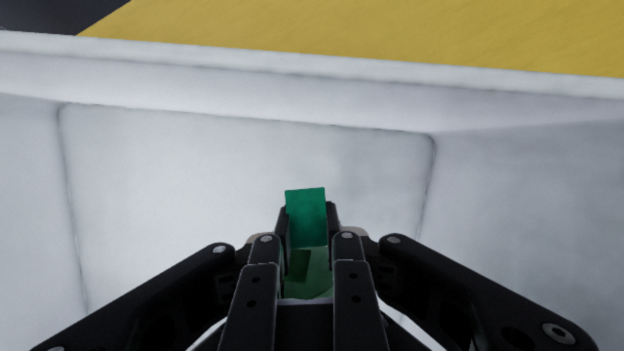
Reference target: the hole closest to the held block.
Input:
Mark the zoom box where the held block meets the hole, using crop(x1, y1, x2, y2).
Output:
crop(220, 160, 400, 340)
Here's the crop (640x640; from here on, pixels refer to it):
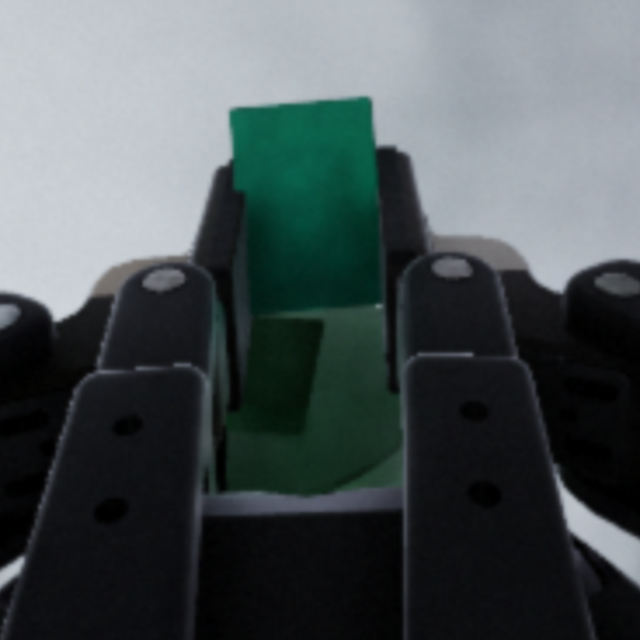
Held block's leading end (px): (319, 289)
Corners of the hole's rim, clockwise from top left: (192, 312), (325, 319), (302, 435), (136, 424)
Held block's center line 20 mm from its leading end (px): (309, 174)
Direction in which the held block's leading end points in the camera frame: [0.09, 0.99, -0.07]
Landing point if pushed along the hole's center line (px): (319, 347)
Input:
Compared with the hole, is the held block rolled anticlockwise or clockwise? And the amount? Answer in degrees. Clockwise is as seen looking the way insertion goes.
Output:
6 deg anticlockwise
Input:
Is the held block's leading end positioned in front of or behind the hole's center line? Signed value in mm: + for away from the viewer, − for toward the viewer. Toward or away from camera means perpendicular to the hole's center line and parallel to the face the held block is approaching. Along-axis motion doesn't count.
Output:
+5.0
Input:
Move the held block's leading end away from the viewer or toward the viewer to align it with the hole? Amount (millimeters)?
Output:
5.0 mm toward
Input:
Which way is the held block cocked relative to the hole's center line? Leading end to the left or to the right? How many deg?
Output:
4 deg right
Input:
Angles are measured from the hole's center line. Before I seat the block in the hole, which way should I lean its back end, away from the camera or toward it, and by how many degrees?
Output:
Toward the camera, by 17 degrees.
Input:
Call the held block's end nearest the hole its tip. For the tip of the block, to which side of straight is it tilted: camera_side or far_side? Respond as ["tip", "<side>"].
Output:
["tip", "camera_side"]
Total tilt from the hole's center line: 17 deg
